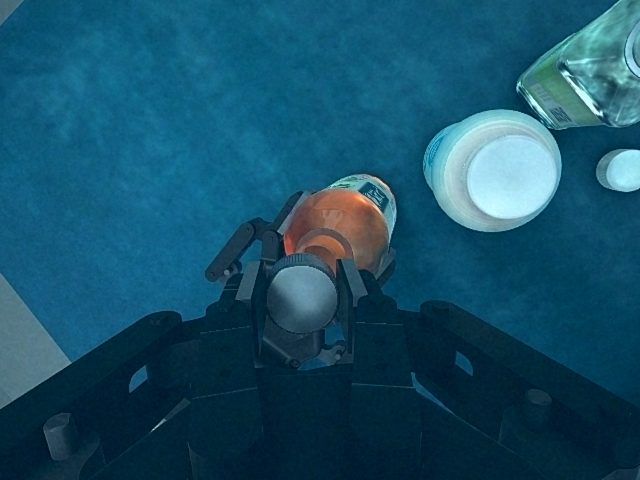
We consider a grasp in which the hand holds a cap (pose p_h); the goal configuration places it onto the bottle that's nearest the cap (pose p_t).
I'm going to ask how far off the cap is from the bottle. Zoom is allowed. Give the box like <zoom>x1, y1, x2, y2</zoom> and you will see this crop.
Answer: <zoom>240, 200, 370, 330</zoom>
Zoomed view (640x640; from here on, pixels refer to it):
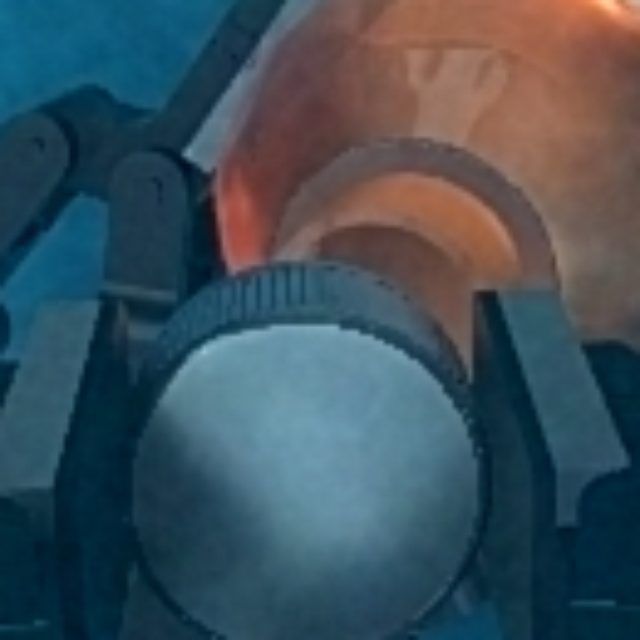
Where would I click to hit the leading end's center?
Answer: (303, 426)
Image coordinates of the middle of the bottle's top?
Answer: (376, 329)
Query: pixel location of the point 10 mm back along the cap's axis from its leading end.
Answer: (304, 463)
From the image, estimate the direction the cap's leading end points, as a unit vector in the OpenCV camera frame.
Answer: [-0.06, -0.19, 0.98]
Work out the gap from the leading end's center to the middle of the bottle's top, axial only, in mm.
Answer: 29
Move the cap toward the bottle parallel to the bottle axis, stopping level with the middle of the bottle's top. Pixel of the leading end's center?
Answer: (377, 328)
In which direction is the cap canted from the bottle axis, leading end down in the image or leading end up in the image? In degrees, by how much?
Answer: 3 degrees down
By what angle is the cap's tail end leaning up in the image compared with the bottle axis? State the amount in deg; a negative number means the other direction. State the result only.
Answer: +3
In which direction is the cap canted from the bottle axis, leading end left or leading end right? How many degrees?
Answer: 15 degrees left
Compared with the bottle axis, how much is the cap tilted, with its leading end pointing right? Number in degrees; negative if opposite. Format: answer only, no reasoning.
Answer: -15
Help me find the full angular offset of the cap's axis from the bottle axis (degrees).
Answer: 16
